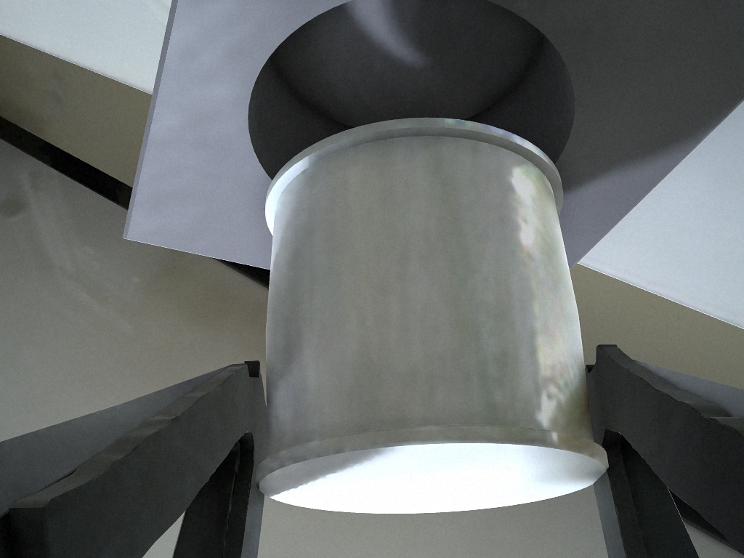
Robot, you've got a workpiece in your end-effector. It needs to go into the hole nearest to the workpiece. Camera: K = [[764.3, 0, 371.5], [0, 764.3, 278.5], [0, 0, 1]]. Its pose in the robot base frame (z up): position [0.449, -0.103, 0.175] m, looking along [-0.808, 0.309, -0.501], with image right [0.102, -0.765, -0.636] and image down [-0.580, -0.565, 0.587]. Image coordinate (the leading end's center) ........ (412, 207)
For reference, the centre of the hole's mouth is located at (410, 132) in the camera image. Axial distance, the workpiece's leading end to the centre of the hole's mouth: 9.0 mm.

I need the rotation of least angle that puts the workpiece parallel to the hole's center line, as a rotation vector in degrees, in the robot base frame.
[-2, 7, 6]
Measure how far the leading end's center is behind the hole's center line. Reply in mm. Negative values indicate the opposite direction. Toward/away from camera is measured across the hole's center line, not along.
+8.4
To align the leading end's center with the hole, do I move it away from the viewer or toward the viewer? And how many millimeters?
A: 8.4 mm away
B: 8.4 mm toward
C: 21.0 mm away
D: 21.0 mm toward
B
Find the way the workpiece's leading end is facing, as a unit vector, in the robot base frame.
[0.16, 0.67, -0.73]
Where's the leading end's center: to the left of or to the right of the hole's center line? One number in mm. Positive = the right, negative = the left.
-0.4
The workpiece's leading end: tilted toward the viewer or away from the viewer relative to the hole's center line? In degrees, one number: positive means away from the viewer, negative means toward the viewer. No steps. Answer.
-9
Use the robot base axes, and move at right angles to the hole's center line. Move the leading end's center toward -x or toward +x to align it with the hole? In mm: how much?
8.3 mm +x
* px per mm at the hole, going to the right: 6.1
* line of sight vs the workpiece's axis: 59°
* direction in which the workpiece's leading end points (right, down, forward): [-0.03, -0.90, 0.44]
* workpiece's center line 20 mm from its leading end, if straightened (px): (418, 308)
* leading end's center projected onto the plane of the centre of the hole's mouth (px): (410, 167)
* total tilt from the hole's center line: 9°
